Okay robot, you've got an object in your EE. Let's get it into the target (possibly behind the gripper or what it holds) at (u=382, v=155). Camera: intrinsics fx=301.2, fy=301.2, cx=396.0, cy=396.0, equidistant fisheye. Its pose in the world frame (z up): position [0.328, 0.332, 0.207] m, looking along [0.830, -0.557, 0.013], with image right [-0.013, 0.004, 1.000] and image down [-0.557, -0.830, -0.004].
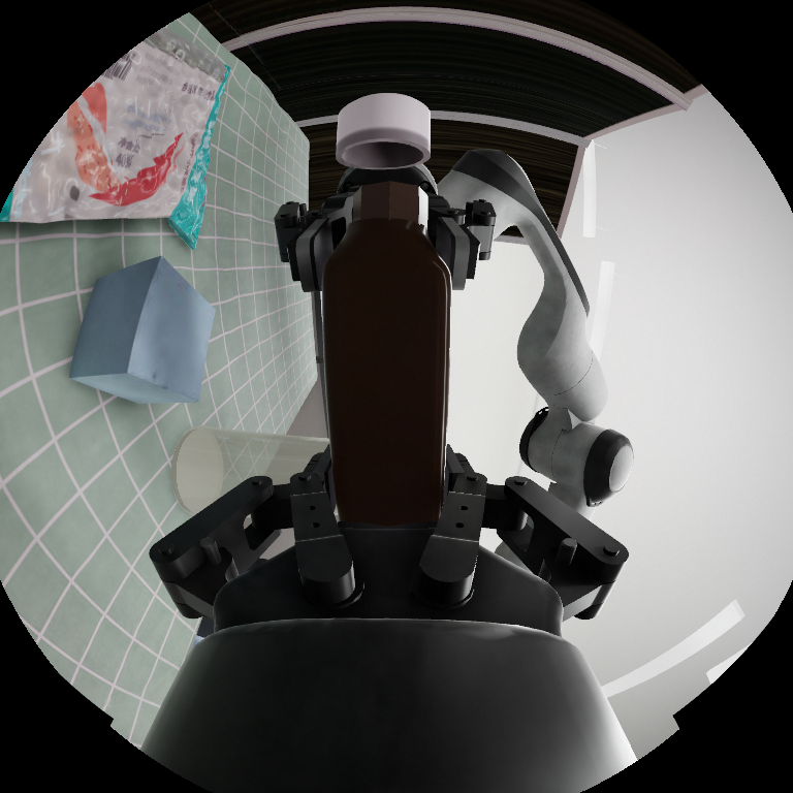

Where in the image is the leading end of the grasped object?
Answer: [390, 194]
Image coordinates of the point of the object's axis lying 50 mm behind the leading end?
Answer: [389, 310]
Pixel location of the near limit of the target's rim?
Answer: [382, 141]
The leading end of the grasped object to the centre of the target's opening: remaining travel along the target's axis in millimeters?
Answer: 16 mm
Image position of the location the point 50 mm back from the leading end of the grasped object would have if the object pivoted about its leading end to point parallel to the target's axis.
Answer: [391, 308]
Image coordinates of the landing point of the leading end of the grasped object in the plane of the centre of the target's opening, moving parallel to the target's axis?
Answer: [390, 161]
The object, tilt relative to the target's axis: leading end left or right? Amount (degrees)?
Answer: Right, 1°
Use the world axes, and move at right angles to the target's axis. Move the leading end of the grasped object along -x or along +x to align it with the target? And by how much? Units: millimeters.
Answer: -x, 7 mm
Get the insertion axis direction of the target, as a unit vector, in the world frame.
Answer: [0.15, 0.99, -0.01]
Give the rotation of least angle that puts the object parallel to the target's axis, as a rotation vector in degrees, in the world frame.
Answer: [-1, 0, 8]
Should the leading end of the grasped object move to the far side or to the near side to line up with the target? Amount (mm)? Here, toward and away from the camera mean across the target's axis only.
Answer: Near side, 7 mm
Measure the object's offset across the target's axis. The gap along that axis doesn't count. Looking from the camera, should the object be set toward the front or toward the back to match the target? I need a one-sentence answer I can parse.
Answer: It should be set toward the front.
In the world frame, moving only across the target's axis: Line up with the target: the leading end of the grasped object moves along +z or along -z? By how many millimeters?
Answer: -z, 3 mm
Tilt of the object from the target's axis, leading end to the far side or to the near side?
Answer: Far side
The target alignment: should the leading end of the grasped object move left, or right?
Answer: Left
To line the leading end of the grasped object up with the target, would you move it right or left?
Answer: Left
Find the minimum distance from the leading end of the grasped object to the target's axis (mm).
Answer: 8 mm
